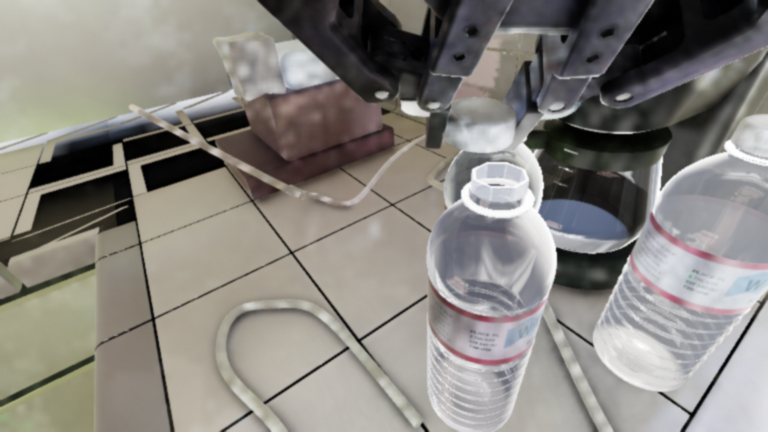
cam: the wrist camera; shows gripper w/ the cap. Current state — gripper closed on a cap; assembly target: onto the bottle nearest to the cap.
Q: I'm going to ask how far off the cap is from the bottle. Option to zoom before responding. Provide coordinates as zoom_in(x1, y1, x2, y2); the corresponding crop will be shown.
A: zoom_in(380, 30, 580, 230)
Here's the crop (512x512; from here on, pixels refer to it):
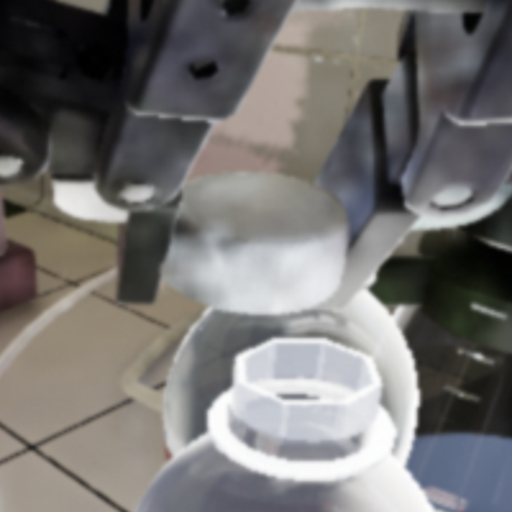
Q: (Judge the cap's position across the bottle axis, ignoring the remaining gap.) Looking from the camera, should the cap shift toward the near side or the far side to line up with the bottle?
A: Near side
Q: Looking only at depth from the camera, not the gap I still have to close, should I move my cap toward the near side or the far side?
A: Toward the near side.
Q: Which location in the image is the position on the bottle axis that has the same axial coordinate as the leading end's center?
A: [318, 286]
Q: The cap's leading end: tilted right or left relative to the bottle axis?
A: left
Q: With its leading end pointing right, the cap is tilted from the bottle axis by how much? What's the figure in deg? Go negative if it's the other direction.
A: -5
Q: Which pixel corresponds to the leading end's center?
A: [246, 269]
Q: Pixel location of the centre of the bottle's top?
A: [306, 369]
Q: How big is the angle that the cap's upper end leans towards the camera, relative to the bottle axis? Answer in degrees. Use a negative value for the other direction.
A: 4
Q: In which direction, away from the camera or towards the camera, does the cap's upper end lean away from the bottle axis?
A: towards
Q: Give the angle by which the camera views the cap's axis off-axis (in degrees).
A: 63
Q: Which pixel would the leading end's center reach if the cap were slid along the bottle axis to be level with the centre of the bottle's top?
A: [239, 349]
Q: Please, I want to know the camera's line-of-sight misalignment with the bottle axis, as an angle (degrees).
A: 61
